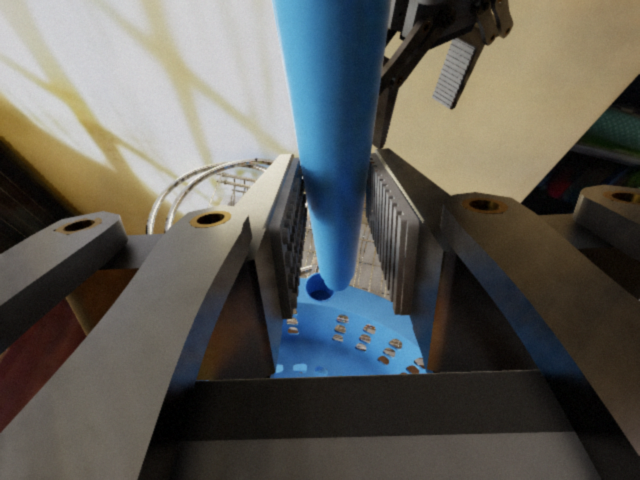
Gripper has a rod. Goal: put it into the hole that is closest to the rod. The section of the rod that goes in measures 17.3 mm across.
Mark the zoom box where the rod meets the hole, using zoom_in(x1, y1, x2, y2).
zoom_in(280, 230, 400, 350)
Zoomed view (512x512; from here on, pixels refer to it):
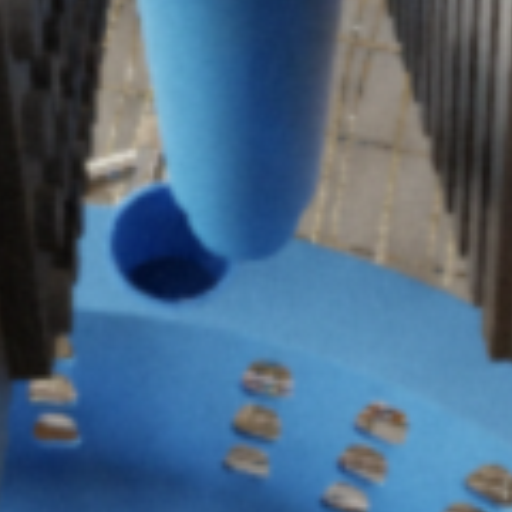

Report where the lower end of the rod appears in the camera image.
[244, 207]

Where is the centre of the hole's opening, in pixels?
[173, 243]

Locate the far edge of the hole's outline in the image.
[180, 188]

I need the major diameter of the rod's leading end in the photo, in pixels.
114 px

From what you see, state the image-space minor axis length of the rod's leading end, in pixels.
108 px

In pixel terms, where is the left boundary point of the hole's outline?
[112, 236]

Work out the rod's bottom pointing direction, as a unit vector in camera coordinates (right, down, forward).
[0.06, 0.43, 0.90]

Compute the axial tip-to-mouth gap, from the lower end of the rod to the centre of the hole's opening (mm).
13.1 mm

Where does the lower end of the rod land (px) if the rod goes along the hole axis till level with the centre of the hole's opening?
[238, 243]

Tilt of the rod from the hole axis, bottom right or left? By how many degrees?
Right, 4°

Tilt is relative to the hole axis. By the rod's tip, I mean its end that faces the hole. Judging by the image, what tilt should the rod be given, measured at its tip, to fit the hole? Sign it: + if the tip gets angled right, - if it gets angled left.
-4°

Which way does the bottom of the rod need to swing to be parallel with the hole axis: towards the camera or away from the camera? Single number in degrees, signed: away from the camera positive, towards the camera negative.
-8

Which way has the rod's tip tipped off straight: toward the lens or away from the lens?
Away from the lens, by 8°.
